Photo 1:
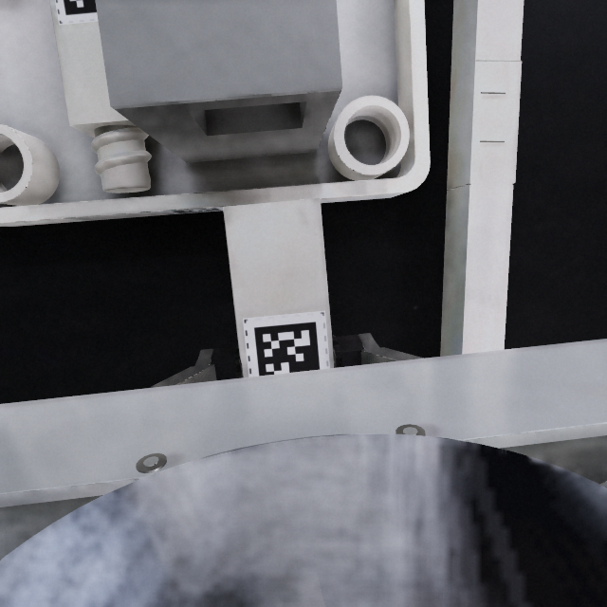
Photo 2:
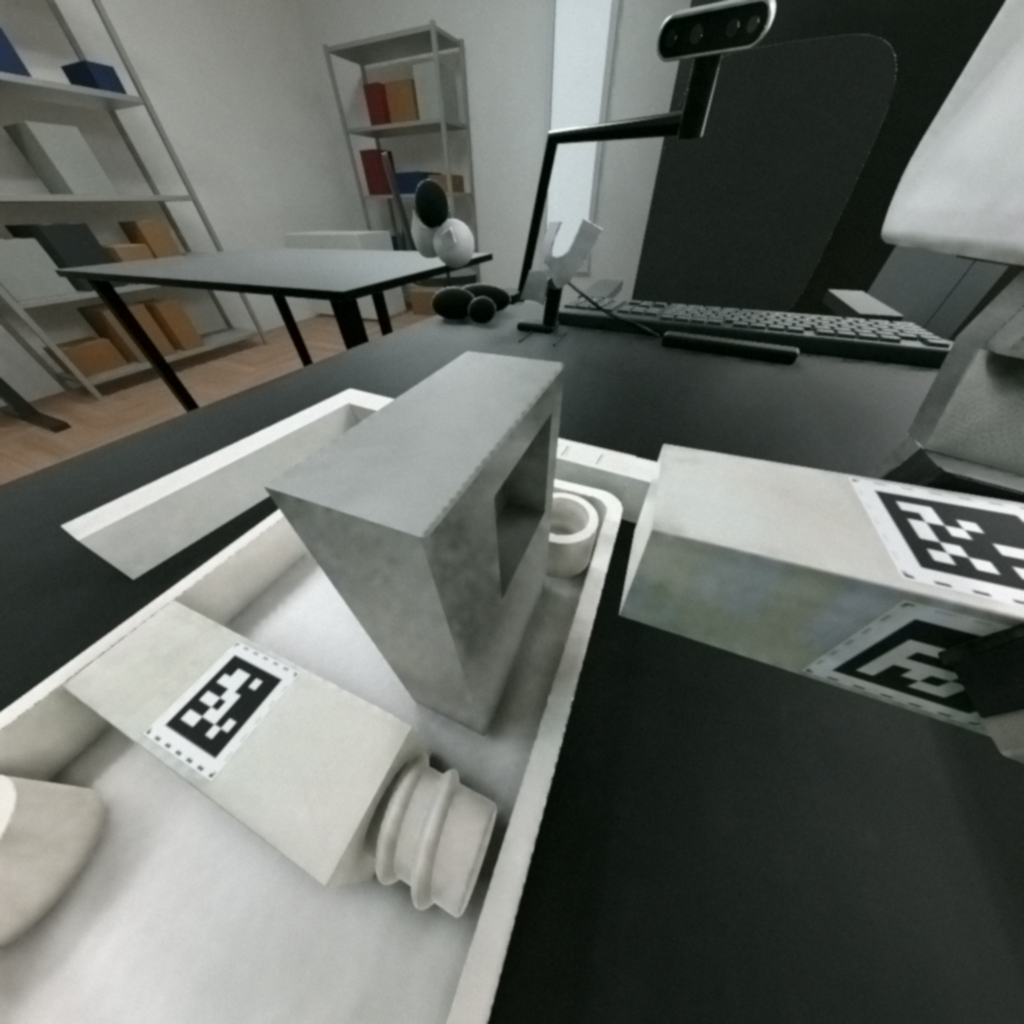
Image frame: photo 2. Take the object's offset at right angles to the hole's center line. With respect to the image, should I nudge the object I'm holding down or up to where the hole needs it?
down
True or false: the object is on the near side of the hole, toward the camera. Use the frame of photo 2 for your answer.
False
